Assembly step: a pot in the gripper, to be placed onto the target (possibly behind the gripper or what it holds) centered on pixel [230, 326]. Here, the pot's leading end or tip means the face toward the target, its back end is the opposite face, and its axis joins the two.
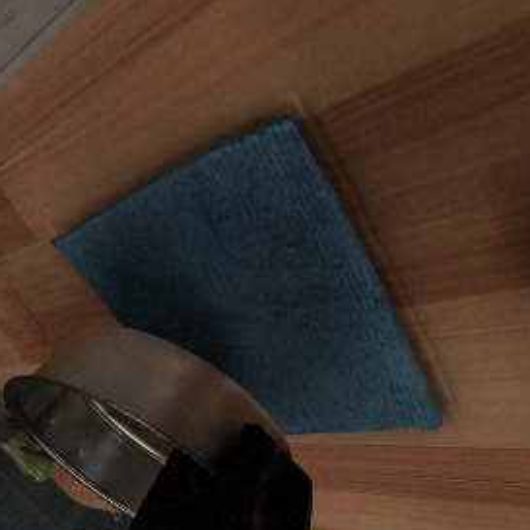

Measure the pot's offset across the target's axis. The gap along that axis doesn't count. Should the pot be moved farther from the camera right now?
No
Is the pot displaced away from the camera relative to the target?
Yes
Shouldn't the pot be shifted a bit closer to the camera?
Yes
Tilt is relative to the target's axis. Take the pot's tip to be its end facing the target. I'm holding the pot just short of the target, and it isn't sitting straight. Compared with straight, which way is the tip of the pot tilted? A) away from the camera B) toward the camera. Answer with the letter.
B
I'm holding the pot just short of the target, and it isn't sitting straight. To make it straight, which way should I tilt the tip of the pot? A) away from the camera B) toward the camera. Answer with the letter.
A
